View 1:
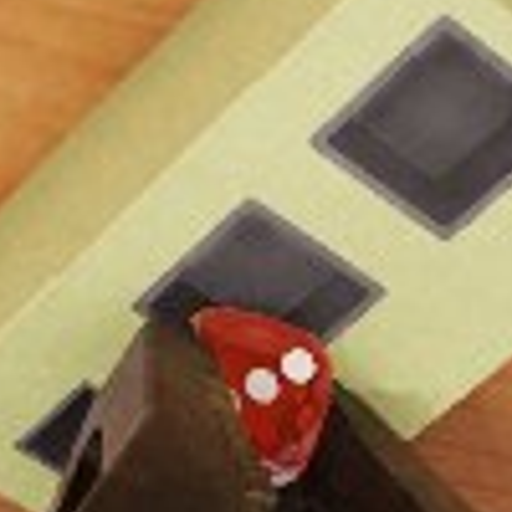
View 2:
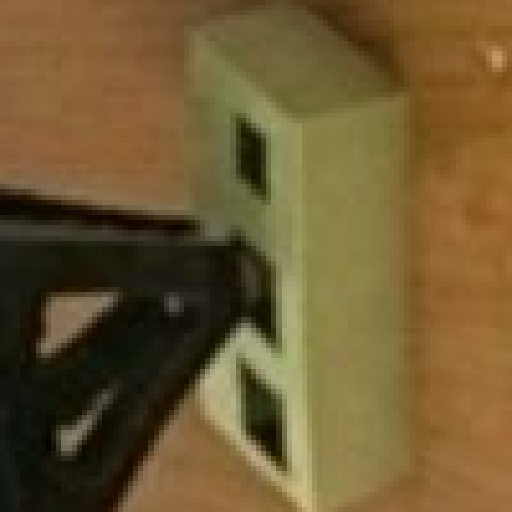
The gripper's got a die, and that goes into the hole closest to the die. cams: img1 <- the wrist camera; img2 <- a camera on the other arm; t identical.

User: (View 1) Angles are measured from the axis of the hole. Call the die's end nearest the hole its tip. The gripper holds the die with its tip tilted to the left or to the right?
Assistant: The tip is tilted to the right.
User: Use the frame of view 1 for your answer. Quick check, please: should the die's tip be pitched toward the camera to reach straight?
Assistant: No
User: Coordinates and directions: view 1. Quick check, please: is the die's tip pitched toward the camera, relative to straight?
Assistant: Yes
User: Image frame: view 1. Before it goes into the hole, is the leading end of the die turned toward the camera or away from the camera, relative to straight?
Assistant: toward
